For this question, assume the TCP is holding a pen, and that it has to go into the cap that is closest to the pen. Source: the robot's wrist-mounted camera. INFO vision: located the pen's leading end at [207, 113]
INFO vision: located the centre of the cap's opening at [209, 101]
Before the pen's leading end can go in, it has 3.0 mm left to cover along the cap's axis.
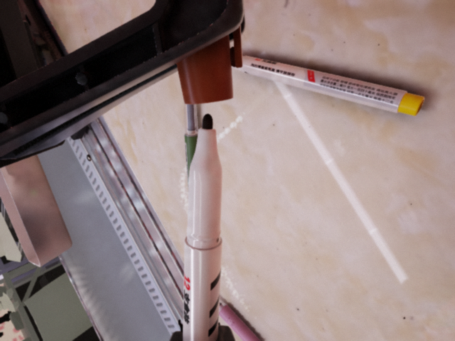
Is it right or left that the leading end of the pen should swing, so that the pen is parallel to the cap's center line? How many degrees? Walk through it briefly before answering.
Leading end at [207, 113]
50 mm back along its center line: [201, 293]
If it were straight, that would be at [232, 291]
The difference has a component of 30.1 px left
At about 3.56 px/mm, that's 30.1 / 3.56 = 8.5 mm
Its back end leans asin(8.5 / 50) = 10° that way, so its leading end points right
=> 10 deg left
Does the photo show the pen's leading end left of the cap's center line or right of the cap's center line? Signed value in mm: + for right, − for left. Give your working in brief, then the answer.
Leading end at [207, 113], cap at [209, 101]
Gap along the axis ≈ 3.0 mm
Pushed straight in, it lands at [206, 100]
Its miss has a component of 2.9 px left
Scale that way ≈ 4.51 px/mm
Offset = 2.9 / 4.51 = 0.6 mm
=> -0.6
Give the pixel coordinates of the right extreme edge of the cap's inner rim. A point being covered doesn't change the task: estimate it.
[230, 98]
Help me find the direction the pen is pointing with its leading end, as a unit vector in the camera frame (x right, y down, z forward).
[0.05, -0.95, -0.30]
